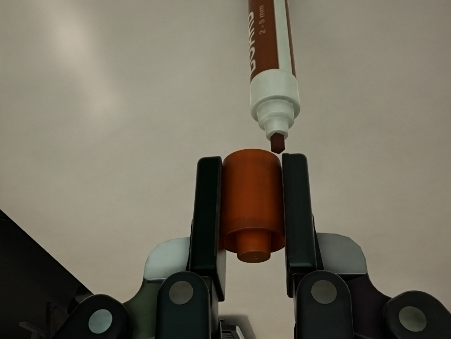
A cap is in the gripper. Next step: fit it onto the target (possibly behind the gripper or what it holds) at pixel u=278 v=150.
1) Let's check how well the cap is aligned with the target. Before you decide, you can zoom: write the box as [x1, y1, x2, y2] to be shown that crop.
[130, 50, 340, 260]
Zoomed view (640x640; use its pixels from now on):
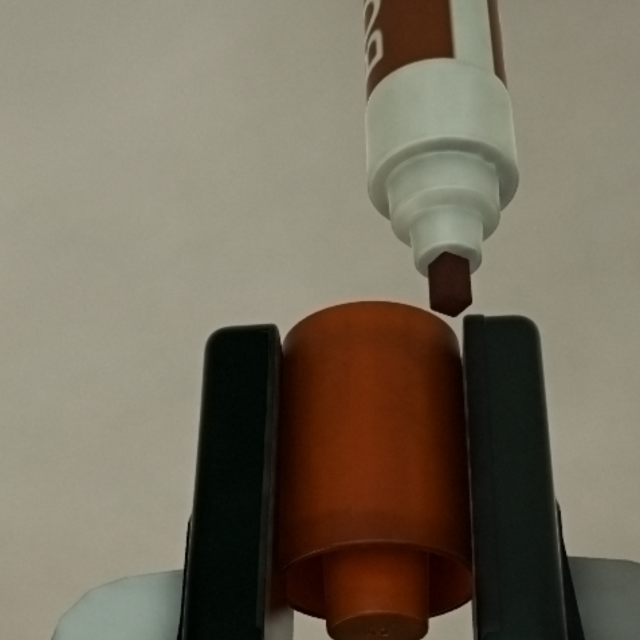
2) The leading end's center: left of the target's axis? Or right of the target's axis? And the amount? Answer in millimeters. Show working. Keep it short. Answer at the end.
Leading end at (369, 349), target at (451, 307)
Gap along the axis ≈ 10.8 mm
Pushed straight on, it lands at (367, 263)
Its miss has a component of 81.7 px left
Scale that way ≈ 9.24 px/mm
Offset = 81.7 / 9.24 = 8.8 mm
Final answer: left, 8.8 mm
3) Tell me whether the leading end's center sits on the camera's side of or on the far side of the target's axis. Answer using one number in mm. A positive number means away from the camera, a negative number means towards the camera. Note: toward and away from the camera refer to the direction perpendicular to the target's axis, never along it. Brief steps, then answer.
Leading end at (369, 349), target at (451, 307)
Gap along the axis ≈ 10.8 mm
Pushed straight on, it lands at (367, 263)
Its miss has a component of 48.3 px towards the camera
Scale that way ≈ 5.3 px/mm
Offset = 48.3 / 5.3 = 9.1 mm
Final answer: -9.1
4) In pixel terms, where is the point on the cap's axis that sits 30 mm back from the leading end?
(377, 630)
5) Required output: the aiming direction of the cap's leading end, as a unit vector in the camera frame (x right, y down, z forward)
[0.01, -0.85, 0.53]
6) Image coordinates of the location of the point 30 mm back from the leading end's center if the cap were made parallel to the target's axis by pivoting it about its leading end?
(378, 630)
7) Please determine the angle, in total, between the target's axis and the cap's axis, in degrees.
0°
